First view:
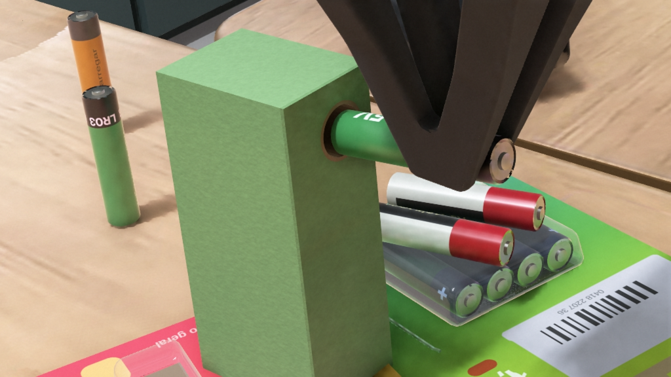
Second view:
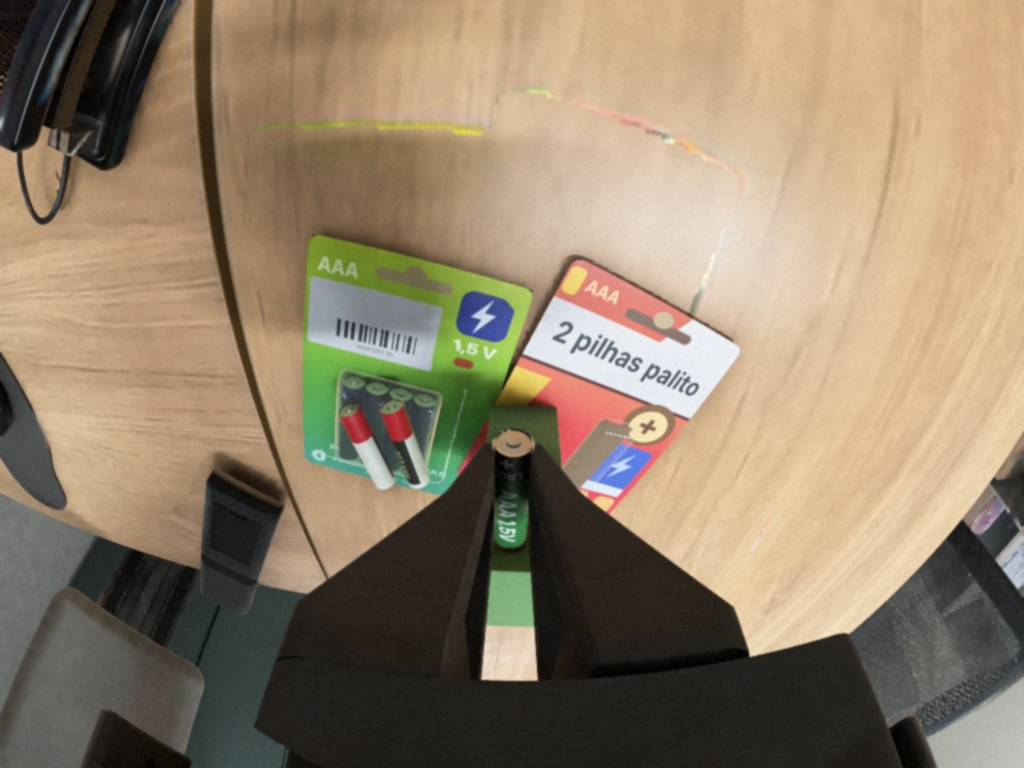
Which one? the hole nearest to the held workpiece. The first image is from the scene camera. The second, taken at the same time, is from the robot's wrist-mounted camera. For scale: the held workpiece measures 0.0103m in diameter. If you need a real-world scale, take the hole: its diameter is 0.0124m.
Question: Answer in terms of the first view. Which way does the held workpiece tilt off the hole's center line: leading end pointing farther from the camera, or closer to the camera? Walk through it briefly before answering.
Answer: If it were straight, the held workpiece would be seen about 53° from end-on
It's seen about 50° from end-on
Its rear end leans 53 - 50 = 3° closer to the camera, so its leading end points farther from the camera
Answer: farther
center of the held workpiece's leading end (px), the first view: (344, 131)
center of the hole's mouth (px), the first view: (341, 130)
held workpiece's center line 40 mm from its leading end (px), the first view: (489, 158)
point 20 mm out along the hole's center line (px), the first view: (411, 151)
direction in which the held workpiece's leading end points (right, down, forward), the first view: [-0.75, -0.16, 0.64]
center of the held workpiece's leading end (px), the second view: (509, 535)
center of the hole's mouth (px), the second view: (511, 537)
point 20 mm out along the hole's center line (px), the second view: (513, 496)
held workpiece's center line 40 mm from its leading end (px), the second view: (513, 451)
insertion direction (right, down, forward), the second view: [-0.04, 0.83, 0.56]
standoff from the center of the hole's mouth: 0.5 mm
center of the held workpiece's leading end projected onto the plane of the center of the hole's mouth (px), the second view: (509, 536)
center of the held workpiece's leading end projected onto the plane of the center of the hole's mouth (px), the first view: (342, 131)
